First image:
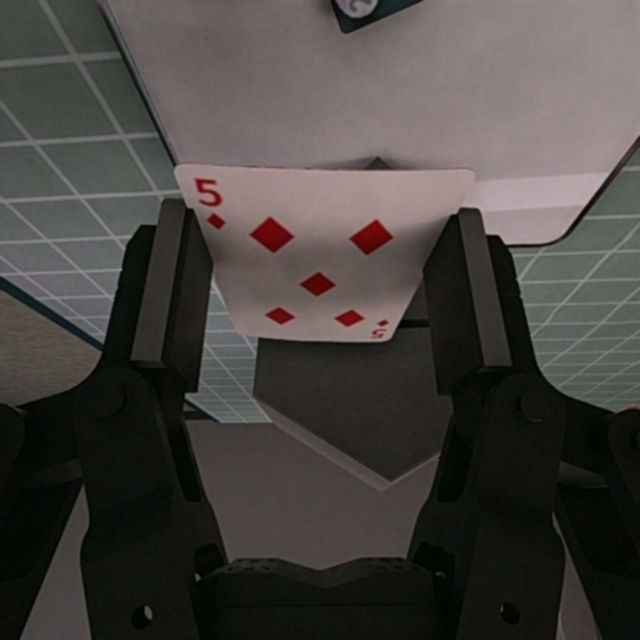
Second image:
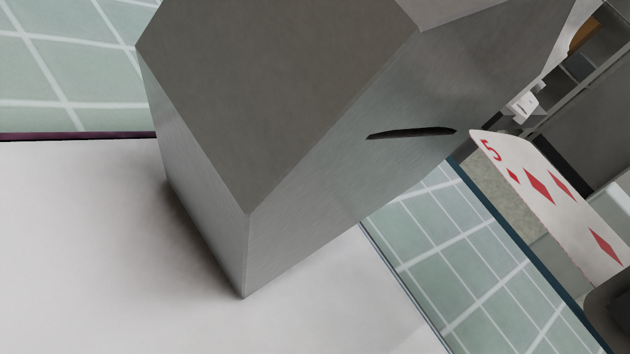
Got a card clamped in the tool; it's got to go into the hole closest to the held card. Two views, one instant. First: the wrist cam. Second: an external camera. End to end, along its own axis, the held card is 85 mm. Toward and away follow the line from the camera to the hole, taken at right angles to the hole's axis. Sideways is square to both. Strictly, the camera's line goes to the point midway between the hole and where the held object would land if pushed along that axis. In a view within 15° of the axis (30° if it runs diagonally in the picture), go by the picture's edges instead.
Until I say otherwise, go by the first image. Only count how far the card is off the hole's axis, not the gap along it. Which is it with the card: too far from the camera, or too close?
Too close to the camera, 11 mm.
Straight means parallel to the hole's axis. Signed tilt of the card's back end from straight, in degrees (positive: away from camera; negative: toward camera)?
-1.7°
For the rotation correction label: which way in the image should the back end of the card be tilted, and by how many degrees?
Left, 6.7°
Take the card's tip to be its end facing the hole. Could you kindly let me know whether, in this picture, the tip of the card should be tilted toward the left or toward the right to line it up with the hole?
The tip should be tilted toward the right.
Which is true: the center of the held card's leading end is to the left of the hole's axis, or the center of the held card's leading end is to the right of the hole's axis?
left
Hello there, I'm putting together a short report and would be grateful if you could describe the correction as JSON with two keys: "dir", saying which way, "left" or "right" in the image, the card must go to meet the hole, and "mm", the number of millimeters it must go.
{"dir": "right", "mm": 27}
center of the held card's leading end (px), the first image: (313, 339)
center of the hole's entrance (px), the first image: (384, 324)
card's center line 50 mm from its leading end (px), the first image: (319, 269)
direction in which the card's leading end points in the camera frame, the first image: [-0.05, 0.40, 0.92]
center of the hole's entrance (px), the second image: (420, 131)
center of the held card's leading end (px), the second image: (503, 135)
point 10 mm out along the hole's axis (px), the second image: (442, 158)
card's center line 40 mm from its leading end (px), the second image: (596, 240)
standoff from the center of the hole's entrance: 0.011 m
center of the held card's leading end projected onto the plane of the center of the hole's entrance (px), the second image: (479, 108)
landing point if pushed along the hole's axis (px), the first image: (315, 350)
